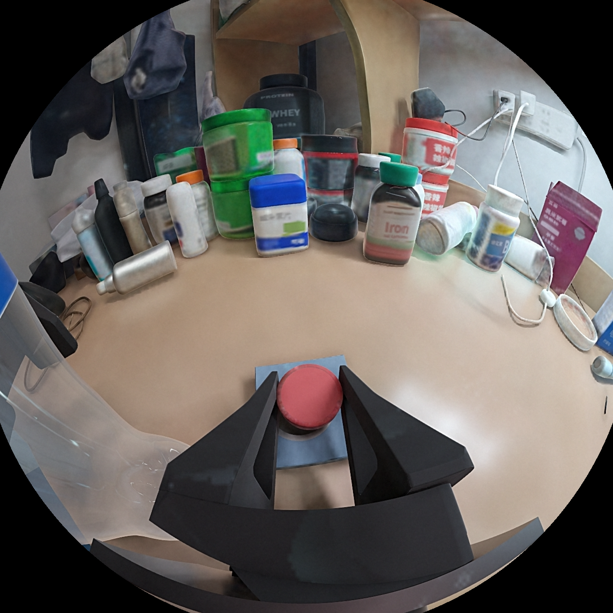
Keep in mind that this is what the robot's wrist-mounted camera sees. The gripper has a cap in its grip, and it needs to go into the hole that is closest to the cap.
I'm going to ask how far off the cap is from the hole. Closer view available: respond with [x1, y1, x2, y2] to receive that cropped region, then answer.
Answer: [260, 370, 380, 490]
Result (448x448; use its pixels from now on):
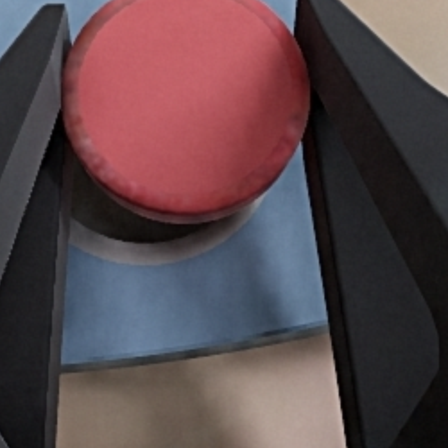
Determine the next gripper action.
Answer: Tilt the cap's back end 12° further from the camera, pivoting on its lower end. Move the cap 6.2 mm to the left and 1.0 mm further from the camera. Then slide it straight in.
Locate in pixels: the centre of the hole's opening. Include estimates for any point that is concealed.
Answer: [146, 140]
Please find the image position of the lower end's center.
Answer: [184, 113]
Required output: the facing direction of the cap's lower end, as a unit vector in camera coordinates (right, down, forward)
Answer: [0.01, 0.55, 0.83]
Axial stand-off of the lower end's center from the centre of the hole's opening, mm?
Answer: 12.1 mm
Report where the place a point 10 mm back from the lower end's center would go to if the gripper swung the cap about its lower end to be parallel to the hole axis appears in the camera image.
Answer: [183, 85]
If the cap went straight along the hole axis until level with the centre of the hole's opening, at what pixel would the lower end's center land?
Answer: [186, 142]
